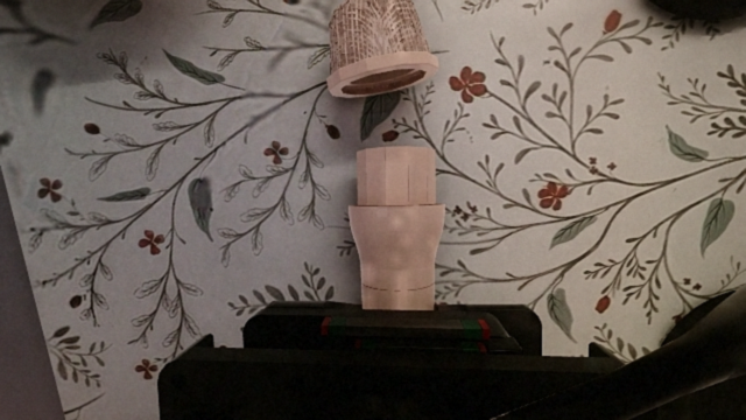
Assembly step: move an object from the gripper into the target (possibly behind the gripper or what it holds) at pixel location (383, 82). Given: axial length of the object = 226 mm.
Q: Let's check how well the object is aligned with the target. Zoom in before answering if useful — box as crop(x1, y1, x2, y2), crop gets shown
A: crop(190, 40, 570, 420)
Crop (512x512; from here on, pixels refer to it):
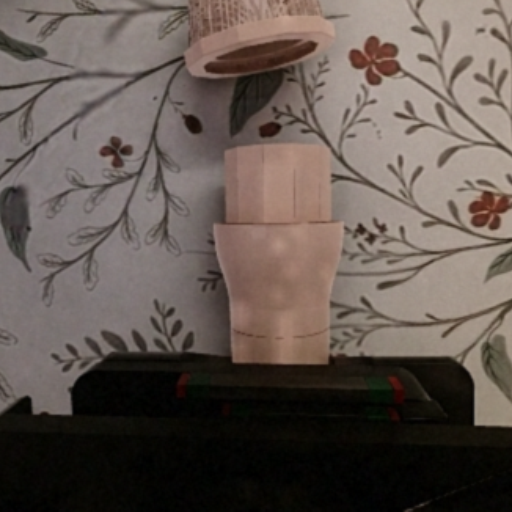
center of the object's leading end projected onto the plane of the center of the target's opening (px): [260, 57]
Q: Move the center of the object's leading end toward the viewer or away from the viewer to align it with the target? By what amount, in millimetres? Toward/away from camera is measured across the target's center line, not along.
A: Can't tell exactly from this view: somewhere between 5.0 mm toward and 5.0 mm away. I'd look again from closer, or from another side.
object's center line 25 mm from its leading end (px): [278, 222]
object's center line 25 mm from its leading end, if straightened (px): [289, 220]
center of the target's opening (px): [260, 58]
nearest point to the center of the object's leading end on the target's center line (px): [276, 151]
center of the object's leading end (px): [276, 151]
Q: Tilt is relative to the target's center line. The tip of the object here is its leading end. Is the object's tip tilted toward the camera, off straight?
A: No.
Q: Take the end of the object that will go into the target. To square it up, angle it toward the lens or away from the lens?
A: Toward the lens
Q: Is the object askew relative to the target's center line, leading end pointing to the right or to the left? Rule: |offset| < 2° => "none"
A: right
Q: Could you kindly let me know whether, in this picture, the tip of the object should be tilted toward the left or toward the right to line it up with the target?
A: The tip should be tilted toward the left.
